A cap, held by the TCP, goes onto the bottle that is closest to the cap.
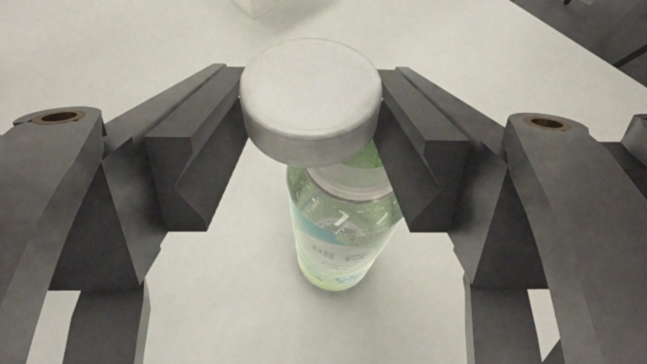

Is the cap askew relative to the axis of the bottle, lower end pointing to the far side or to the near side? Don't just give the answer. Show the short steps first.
Lower end at (311, 113)
10 mm back along its center line: (311, 89)
If it were straight, that would be at (311, 92)
The difference has a component of 3.1 px to the far side
At about 2.84 px/mm, that's 3.1 / 2.84 = 1.1 mm
Its tail end leans asin(1.1 / 10) = 6° that way, so its lower end points to the near side
Answer: near side

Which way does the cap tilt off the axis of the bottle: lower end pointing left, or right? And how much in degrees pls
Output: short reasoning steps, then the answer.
Lower end at (311, 113)
10 mm back along its center line: (311, 89)
If it were straight, that would be at (311, 92)
The difference has a component of 0.3 px left
At about 3.56 px/mm, that's 0.3 / 3.56 = 0.1 mm
Its tail end leans asin(0.1 / 10) = 1° that way, so its lower end points right
Answer: right, 1°

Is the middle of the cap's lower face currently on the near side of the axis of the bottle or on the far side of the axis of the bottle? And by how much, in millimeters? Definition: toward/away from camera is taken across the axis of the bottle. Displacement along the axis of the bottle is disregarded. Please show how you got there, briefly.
Lower end at (311, 113), bottle at (362, 126)
Gap along the axis ≈ 7.6 mm
Pushed straight on, it lands at (311, 127)
Its miss has a component of 6.7 px to the near side
Scale that way ≈ 2.56 px/mm
Offset = 6.7 / 2.56 = 2.6 mm
Answer: near side, 2.6 mm
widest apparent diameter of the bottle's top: 107 px
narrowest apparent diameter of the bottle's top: 88 px
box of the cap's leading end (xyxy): [244, 68, 377, 168]
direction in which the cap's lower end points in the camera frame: [-0.03, 0.52, 0.85]
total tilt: 6°
